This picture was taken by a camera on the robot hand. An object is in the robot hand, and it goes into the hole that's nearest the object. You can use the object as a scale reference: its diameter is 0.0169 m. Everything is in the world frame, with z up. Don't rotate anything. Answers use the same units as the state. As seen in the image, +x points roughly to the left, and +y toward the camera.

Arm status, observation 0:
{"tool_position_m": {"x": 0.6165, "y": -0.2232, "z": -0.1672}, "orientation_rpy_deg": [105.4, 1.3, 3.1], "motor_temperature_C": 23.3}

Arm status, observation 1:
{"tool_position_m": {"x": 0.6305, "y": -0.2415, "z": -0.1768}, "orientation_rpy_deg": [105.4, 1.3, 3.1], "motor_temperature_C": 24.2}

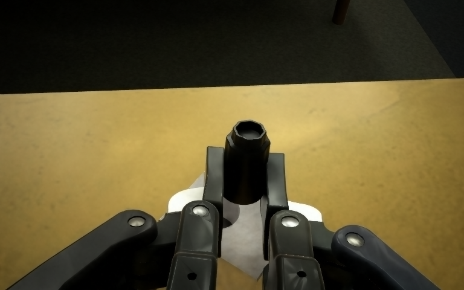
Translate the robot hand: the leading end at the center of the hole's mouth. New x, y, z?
{"x": 0.6391, "y": -0.2459, "z": -0.1977}
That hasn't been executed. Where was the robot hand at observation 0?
{"x": 0.6165, "y": -0.2232, "z": -0.1672}
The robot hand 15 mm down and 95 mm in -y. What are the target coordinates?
{"x": 0.6305, "y": -0.3365, "z": -0.1918}
